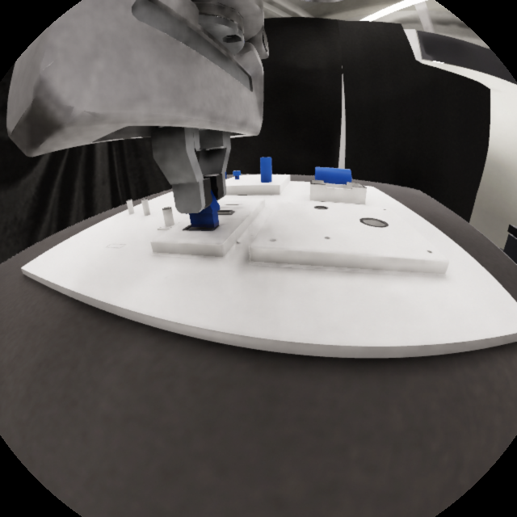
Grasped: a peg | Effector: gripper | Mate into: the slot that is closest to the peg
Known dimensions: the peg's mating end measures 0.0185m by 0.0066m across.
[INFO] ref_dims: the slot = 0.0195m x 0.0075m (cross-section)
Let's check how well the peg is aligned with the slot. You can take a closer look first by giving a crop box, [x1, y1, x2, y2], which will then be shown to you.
[160, 180, 260, 280]
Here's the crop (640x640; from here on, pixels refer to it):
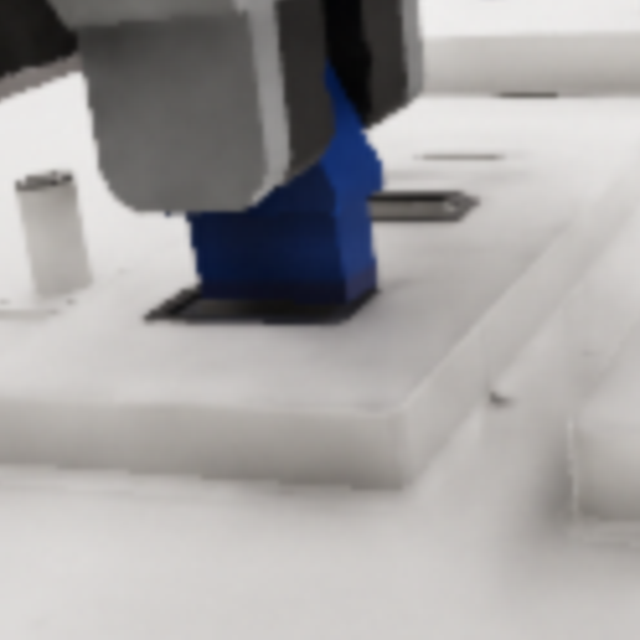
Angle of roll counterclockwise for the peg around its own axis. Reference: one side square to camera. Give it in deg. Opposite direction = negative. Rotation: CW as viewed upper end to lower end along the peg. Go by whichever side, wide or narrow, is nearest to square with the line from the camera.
-35.5
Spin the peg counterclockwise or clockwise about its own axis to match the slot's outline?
counterclockwise
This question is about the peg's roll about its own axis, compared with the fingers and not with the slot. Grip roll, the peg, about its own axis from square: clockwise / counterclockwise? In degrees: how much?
5.4° clockwise
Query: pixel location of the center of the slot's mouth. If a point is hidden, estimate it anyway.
(258, 303)
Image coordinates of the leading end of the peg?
(288, 290)
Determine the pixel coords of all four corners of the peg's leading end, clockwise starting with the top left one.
(200, 299), (235, 279), (380, 281), (348, 303)
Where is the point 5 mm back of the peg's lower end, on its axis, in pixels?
(281, 245)
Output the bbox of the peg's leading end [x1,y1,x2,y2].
[200, 279, 380, 303]
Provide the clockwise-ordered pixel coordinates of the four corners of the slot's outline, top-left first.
(162, 315), (197, 291), (357, 292), (327, 317)
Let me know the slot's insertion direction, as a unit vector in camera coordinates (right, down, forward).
[0.04, 0.89, 0.46]
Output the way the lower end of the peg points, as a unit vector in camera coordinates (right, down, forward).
[0.08, 0.88, 0.46]
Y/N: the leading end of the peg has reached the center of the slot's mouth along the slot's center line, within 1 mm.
yes
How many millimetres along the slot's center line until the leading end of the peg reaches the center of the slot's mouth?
0.8 mm
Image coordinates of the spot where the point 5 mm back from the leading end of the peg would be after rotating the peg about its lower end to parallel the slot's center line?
(282, 245)
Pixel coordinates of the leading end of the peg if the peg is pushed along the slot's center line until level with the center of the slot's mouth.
(289, 298)
